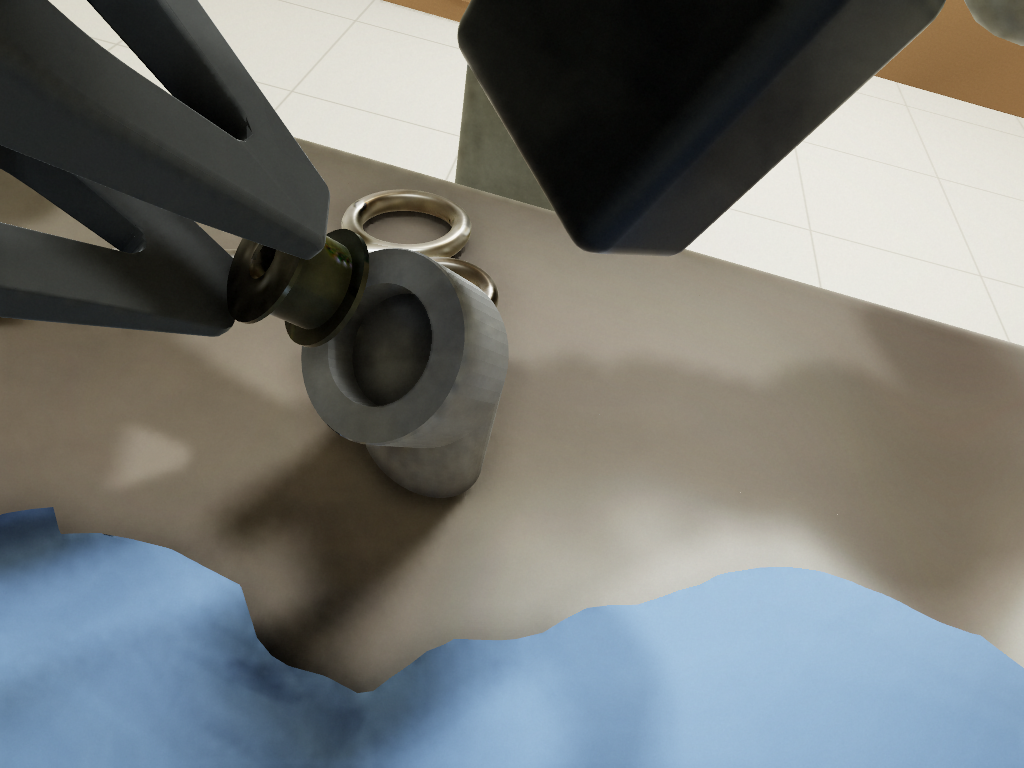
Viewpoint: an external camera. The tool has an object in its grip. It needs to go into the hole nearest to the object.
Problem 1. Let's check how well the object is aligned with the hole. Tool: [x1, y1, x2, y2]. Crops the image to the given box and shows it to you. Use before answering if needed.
[200, 110, 540, 450]
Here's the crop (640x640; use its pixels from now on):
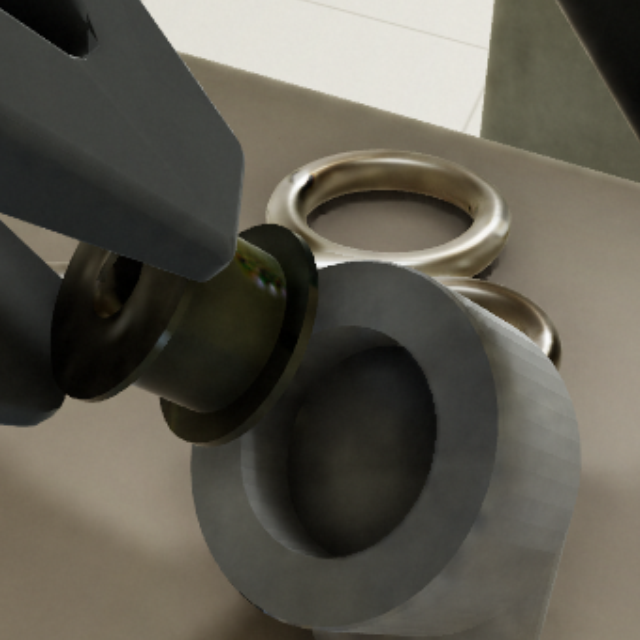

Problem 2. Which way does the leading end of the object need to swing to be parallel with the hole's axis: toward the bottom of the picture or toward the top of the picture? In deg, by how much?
4 degrees up

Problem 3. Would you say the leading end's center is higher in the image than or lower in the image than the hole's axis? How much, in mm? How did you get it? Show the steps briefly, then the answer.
Leading end at [239, 336], hole at [334, 440]
Gap along the axis ≈ 11.1 mm
Pushed straight in, it lands at [318, 367]
Its miss has a component of 63.6 px toward the top of the picture
Scale that way ≈ 10.51 px/mm
Offset = 63.6 / 10.51 = 6.1 mm
Answer: 6.1 mm higher

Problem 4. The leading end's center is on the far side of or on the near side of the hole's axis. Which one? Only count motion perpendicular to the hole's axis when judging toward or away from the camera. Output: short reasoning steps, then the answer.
Leading end at [239, 336], hole at [334, 440]
Gap along the axis ≈ 11.1 mm
Pushed straight in, it lands at [318, 367]
Its miss has a component of 39.7 px to the far side
Scale that way ≈ 8.41 px/mm
Offset = 39.7 / 8.41 = 4.7 mm
Answer: Far side

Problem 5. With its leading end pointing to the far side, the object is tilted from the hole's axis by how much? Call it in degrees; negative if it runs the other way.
-16

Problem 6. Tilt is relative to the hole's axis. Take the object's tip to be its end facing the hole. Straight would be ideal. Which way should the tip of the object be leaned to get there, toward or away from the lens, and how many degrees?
Away from the lens, 16°

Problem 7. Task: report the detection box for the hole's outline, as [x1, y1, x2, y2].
[240, 325, 435, 557]

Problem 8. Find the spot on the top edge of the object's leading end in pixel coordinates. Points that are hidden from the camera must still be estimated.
[285, 229]

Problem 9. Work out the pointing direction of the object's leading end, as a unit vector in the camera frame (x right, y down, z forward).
[0.59, 0.28, 0.75]

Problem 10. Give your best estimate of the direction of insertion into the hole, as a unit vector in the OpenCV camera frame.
[0.40, 0.13, 0.91]

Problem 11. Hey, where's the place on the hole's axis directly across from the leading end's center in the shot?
[256, 416]
